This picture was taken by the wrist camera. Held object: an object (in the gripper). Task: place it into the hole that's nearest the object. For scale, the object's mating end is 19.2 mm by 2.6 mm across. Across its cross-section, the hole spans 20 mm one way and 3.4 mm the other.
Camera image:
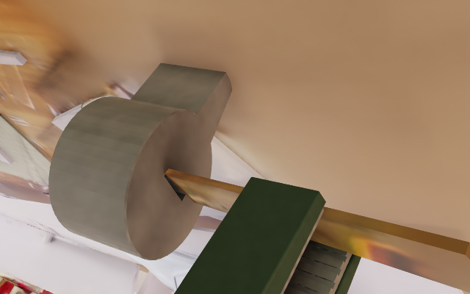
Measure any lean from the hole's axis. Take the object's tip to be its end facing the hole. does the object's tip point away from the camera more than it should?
yes
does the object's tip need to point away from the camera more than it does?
no
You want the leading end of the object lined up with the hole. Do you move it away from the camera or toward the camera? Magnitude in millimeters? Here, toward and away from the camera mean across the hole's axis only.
3.8 mm away
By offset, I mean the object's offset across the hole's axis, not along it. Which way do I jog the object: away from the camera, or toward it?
away
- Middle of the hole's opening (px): [175, 185]
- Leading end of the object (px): [180, 185]
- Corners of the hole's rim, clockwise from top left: [168, 168], [185, 194], [181, 201], [164, 176]
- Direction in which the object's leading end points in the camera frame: [-0.72, -0.12, 0.69]
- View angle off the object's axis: 41°
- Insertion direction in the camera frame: [-0.89, -0.19, 0.41]
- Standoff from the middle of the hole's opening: 4.5 mm
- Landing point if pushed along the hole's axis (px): [170, 183]
